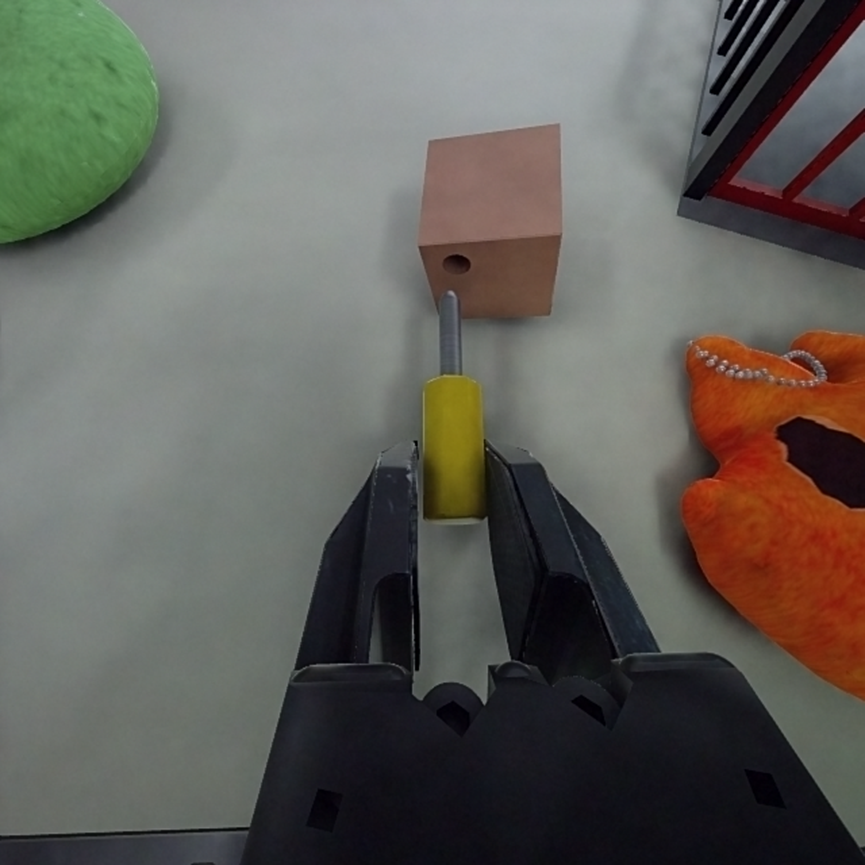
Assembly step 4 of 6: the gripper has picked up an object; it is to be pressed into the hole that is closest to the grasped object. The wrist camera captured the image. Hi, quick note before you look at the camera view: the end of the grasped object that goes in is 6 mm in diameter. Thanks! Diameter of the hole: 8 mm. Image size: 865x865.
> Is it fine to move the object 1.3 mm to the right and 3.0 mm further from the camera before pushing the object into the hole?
No. That move goes the wrong way. Swing the object's rear end 4.7° to the left, pivoting on its leading end. Move the object 1.3 mm to the right and 3.0 mm nearer to the camera. Then slide it straight in.
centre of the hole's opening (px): (456, 264)
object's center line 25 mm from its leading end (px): (451, 375)
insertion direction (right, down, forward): [0.08, -0.95, 0.30]
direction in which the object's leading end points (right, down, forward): [0.00, -0.95, 0.32]
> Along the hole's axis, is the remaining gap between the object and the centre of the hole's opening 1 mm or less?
no
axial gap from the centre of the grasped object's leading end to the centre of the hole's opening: 7.5 mm
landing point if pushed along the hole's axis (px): (451, 272)
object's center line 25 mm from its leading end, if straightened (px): (443, 376)
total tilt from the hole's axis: 5.0°
